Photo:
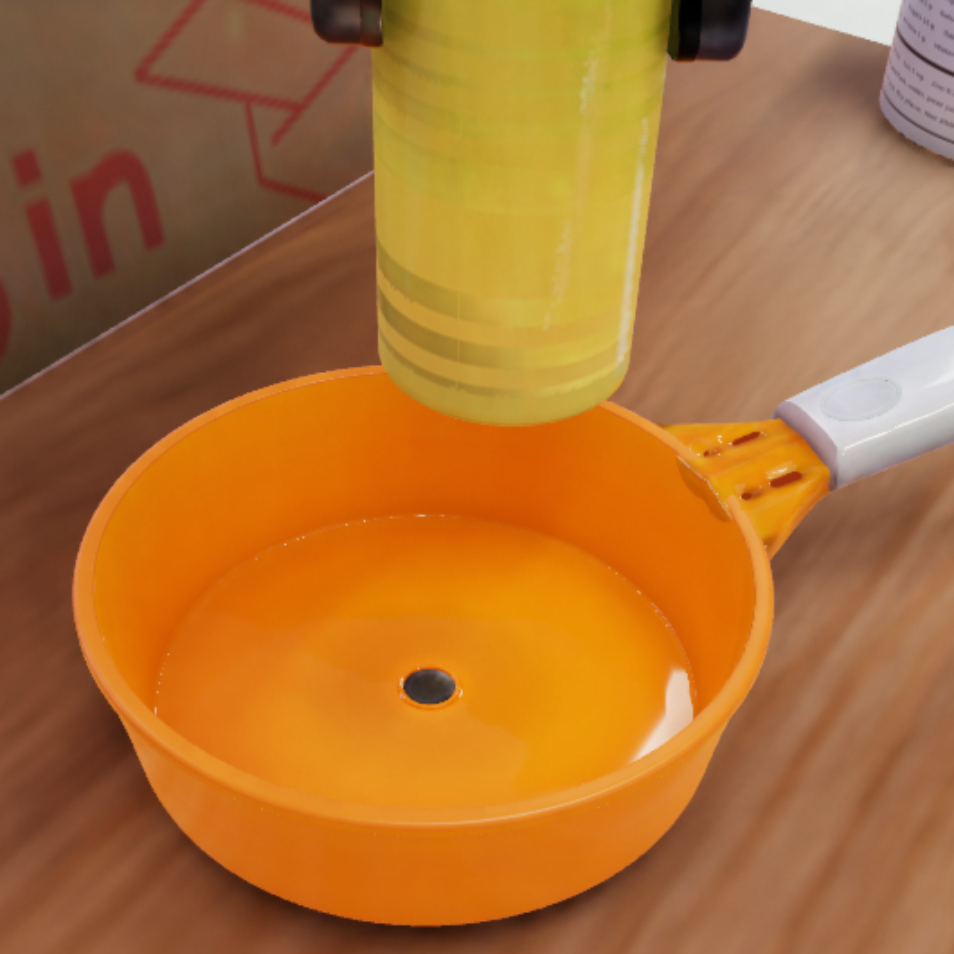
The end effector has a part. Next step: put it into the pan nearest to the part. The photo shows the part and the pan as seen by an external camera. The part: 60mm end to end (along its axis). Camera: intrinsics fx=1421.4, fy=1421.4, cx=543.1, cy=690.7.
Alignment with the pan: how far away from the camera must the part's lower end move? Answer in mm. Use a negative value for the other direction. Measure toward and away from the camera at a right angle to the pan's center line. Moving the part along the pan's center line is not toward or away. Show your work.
Lower end at (504, 354), pan at (430, 555)
Gap along the axis ≈ 28.2 mm
Pushed straight in, it lands at (494, 540)
Its miss has a component of 18.4 px further from the camera
Scale that way ≈ 4.96 px/mm
Offset = 18.4 / 4.96 = 3.7 mm
Answer: -3.7

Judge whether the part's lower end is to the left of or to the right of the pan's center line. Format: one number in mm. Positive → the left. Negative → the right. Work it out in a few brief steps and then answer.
Lower end at (504, 354), pan at (430, 555)
Gap along the axis ≈ 28.2 mm
Pushed straight in, it lands at (494, 540)
Its miss has a component of 63.0 px to the right
Scale that way ≈ 7.67 px/mm
Offset = 63.0 / 7.67 = 8.2 mm
Answer: -8.2

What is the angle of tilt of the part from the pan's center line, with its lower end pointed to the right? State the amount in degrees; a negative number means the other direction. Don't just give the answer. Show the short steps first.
Lower end at (504, 354)
30 mm back along its center line: (517, 102)
If it were straight, that would be at (518, 101)
The difference has a component of 0.9 px to the left
At about 9.78 px/mm, that's 0.9 / 9.78 = 0.1 mm
Its tail end leans asin(0.1 / 30) = 0° that way
Answer: 0

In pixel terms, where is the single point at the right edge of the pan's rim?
(752, 568)

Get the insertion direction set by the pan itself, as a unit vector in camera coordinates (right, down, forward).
[-0.07, 0.70, 0.72]

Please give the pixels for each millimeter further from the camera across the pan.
5.0
